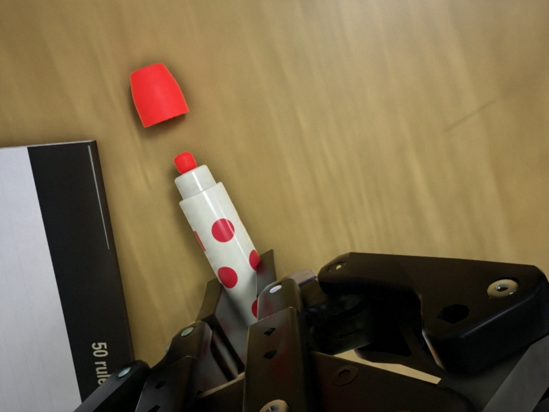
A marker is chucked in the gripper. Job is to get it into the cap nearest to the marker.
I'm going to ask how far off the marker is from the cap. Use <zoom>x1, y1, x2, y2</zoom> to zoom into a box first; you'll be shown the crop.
<zoom>60, 60, 270, 270</zoom>
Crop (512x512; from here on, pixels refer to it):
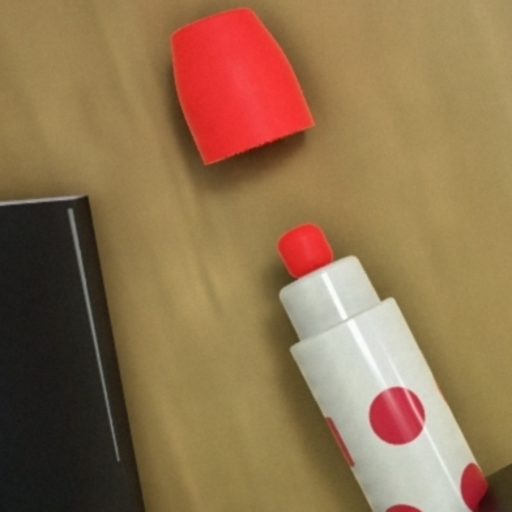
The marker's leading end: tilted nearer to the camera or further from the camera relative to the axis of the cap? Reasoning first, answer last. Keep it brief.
If it were straight, the marker would be seen about 94° from end-on
It's seen about 84° from end-on
Its tail end leans 94 - 84 = 10° nearer to the camera, so its leading end points further from the camera
Final answer: further
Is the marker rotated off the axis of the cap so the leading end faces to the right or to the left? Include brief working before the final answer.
Leading end at [294, 229]
30 mm back along its center line: [387, 412]
If it were straight, that would be at [369, 415]
The difference has a component of 17.3 px to the right
At about 6.73 px/mm, that's 17.3 / 6.73 = 2.6 mm
Its tail end leans asin(2.6 / 30) = 5° that way, so its leading end points to the left
Final answer: left
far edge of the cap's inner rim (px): [260, 145]
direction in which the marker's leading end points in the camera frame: [-0.44, -0.89, -0.08]
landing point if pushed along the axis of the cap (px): [259, 144]
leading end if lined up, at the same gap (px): [293, 226]
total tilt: 11°
